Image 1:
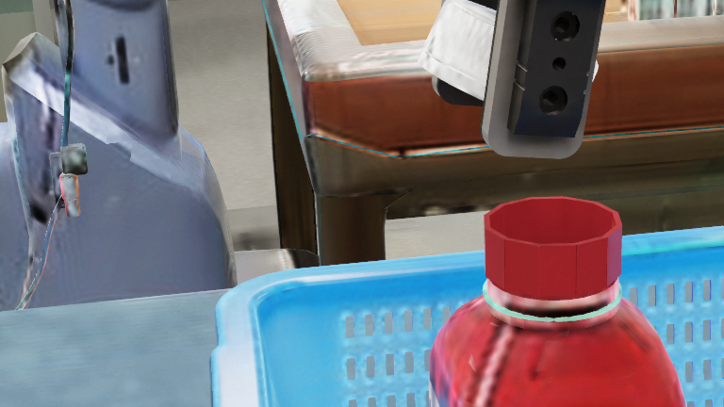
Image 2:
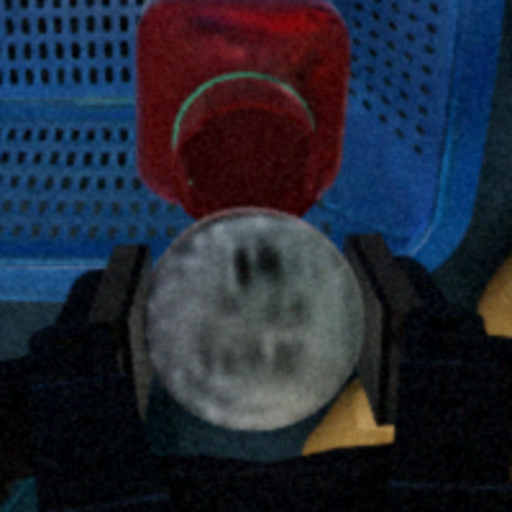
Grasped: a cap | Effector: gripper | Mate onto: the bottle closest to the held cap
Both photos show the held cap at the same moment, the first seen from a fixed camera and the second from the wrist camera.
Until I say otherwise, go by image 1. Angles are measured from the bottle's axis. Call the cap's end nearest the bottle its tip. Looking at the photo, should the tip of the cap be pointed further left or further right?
It should be pointed further right.

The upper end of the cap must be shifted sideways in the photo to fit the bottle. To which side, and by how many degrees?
Left, 25°

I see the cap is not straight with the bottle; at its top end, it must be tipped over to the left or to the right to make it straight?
It must be tipped to the left.

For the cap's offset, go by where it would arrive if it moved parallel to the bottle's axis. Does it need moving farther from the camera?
Yes.

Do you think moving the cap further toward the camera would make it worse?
Yes

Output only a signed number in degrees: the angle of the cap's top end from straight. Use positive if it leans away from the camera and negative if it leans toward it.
8

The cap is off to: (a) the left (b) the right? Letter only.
a

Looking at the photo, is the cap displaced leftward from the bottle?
Yes

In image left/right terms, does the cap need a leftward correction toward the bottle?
No
